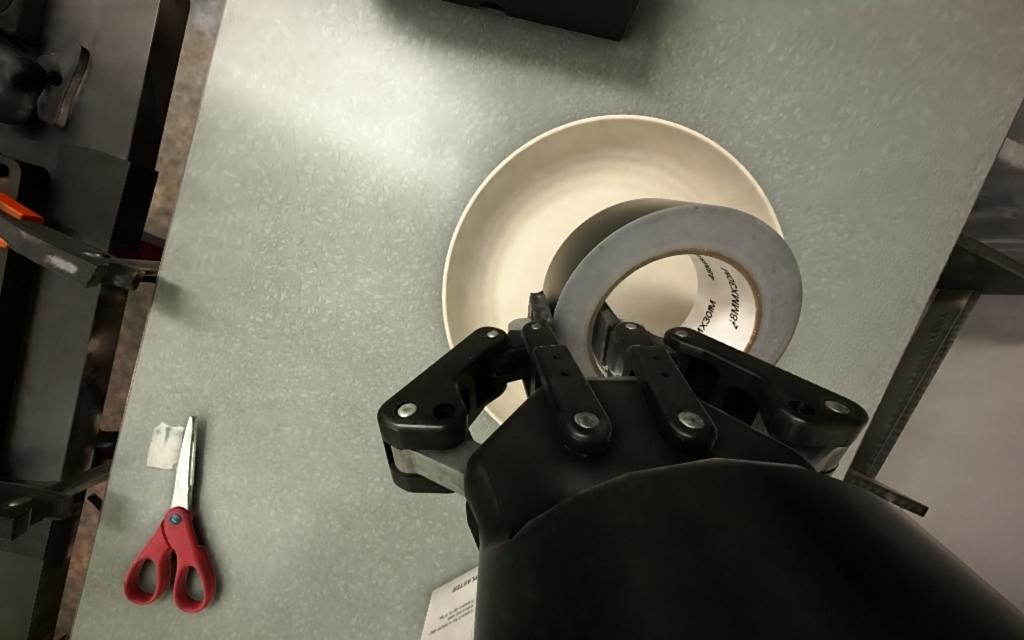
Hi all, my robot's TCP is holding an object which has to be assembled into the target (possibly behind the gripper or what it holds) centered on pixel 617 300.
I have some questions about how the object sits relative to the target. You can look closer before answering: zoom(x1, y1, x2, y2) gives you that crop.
zoom(340, 0, 960, 620)
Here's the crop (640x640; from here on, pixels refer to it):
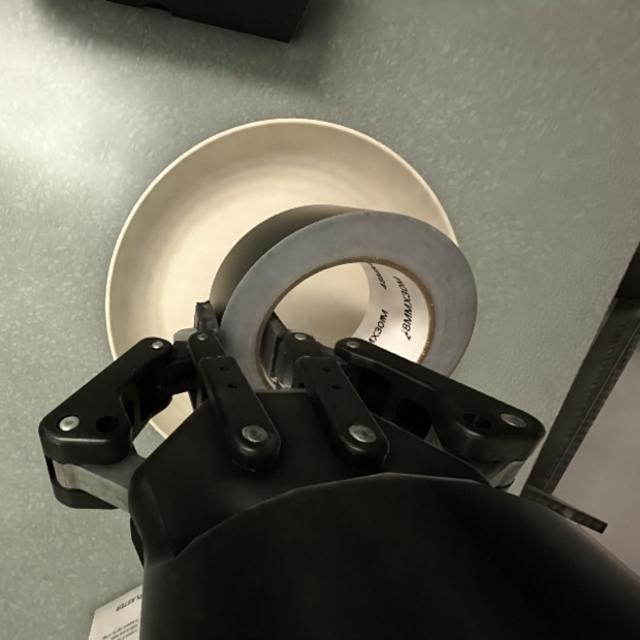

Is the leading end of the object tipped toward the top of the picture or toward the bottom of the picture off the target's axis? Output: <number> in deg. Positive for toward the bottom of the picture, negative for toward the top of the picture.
-18.5

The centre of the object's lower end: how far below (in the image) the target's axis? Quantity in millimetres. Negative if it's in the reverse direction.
-2.9

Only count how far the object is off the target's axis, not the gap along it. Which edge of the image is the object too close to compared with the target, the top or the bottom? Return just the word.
top
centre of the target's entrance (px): [286, 310]
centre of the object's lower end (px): [304, 307]
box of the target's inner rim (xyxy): [109, 123, 458, 477]
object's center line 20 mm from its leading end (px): [317, 319]
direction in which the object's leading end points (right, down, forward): [0.00, -0.41, 0.91]
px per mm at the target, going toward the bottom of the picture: 1.5
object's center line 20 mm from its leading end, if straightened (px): [319, 308]
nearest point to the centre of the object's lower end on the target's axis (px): [303, 311]
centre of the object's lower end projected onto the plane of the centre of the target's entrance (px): [287, 305]
